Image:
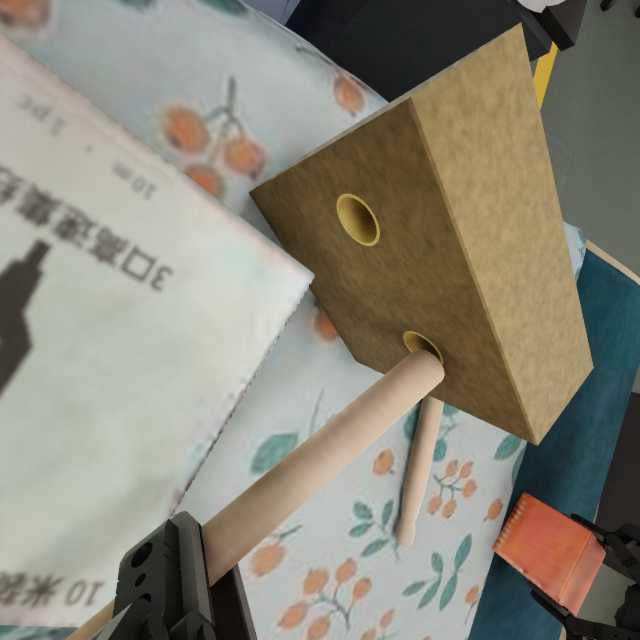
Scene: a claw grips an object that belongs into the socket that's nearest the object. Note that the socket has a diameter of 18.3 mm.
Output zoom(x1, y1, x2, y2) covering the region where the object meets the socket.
zoom(360, 290, 520, 450)
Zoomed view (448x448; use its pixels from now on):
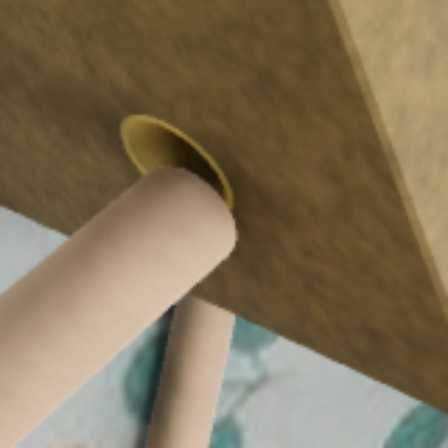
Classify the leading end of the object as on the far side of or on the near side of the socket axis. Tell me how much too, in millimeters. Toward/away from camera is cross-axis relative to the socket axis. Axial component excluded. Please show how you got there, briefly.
Leading end at (206, 196), socket at (174, 166)
Gap along the axis ≈ 2.1 mm
Pushed straight in, it lands at (215, 187)
Its miss has a component of 10.5 px to the near side
Scale that way ≈ 2.9 px/mm
Offset = 10.5 / 2.9 = 3.6 mm
Final answer: 3.6 mm to the near side
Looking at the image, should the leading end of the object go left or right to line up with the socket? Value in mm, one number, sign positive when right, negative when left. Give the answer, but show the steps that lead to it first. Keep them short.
Leading end at (206, 196), socket at (174, 166)
Gap along the axis ≈ 2.1 mm
Pushed straight in, it lands at (215, 187)
Its miss has a component of 44.3 px right
Scale that way ≈ 6.86 px/mm
Offset = 44.3 / 6.86 = 6.5 mm
Final answer: -6.5
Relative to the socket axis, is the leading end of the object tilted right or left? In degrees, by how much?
6° right
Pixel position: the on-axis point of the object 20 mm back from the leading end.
(110, 279)
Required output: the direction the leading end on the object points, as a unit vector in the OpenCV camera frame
[0.78, -0.56, 0.27]
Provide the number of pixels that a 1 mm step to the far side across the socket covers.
2.8
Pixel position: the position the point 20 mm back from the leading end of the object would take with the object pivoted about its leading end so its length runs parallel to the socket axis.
(119, 289)
